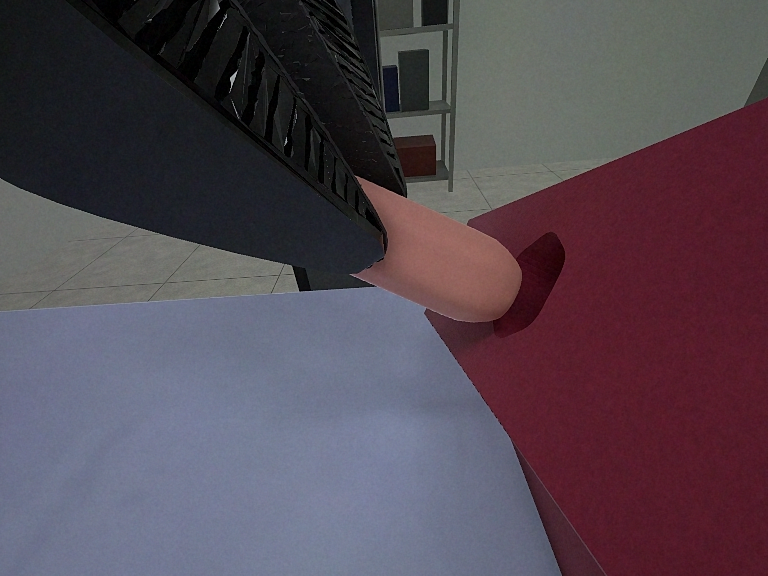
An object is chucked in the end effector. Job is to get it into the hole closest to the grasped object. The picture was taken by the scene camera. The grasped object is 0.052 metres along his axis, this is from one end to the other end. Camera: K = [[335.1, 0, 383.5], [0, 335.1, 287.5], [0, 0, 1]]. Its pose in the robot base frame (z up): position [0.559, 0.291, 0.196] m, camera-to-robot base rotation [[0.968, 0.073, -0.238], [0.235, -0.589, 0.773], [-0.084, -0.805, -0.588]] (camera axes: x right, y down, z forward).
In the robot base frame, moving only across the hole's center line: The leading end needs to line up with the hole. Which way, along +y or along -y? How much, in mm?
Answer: 0 mm
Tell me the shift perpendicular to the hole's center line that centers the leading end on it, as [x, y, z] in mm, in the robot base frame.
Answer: [1.7, 0.0, 3.5]
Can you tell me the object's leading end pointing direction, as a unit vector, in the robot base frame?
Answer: [0.91, 0.01, -0.42]
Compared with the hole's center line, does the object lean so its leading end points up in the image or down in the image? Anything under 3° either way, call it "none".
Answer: none
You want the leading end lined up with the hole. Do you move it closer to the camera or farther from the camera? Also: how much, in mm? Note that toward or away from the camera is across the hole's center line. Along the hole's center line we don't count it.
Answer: Closer, 2 mm
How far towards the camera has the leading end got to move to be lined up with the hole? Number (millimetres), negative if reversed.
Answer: 2
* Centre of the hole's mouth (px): x=523, y=285
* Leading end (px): x=506, y=293
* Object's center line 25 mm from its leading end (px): x=408, y=250
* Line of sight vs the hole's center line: 67°
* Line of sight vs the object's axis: 69°
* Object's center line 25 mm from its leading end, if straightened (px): x=408, y=248
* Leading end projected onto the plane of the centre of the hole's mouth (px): x=513, y=297
